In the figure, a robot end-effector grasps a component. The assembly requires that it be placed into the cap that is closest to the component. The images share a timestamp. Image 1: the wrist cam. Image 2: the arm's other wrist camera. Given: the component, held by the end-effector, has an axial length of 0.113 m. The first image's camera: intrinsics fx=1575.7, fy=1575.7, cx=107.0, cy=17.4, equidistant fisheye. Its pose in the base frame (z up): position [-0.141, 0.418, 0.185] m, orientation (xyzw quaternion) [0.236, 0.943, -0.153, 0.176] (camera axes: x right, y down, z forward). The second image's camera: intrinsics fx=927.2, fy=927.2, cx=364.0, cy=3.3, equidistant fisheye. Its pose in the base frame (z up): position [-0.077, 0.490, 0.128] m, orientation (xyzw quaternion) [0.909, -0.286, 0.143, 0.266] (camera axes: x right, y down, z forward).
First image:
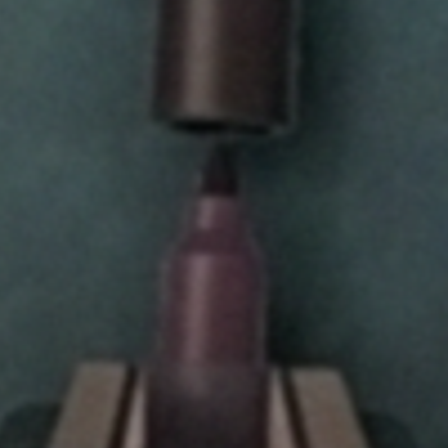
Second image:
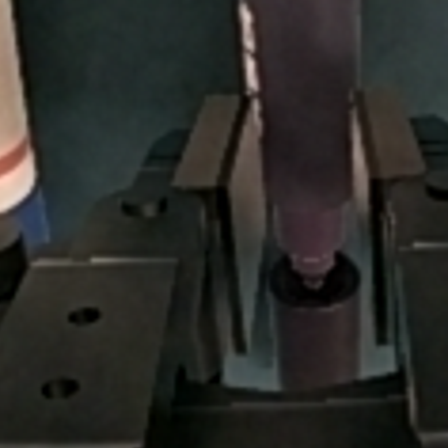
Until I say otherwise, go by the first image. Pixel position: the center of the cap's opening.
(220, 128)
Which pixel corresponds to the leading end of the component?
(220, 145)
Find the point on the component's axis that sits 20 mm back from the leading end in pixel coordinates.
(212, 316)
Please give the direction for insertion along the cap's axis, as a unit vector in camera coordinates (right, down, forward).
[0.06, -0.98, 0.20]
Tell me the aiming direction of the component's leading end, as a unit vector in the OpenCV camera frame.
[0.06, -0.96, 0.27]
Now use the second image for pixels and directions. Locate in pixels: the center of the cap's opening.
(314, 276)
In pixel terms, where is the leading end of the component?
(314, 286)
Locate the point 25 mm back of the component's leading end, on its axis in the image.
(308, 182)
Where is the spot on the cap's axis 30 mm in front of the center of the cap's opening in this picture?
(307, 145)
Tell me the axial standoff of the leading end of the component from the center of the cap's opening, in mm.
3
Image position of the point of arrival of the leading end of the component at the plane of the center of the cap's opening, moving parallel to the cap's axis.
(315, 297)
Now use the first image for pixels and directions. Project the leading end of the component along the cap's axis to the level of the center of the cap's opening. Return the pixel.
(221, 121)
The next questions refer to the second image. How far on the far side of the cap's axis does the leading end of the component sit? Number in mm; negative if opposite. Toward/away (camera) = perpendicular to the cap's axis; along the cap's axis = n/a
-5
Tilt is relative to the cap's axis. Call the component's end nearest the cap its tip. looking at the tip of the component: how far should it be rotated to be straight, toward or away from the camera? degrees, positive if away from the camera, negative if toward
-4°
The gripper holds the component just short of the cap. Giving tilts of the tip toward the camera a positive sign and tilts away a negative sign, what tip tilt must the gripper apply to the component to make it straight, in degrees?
+4°
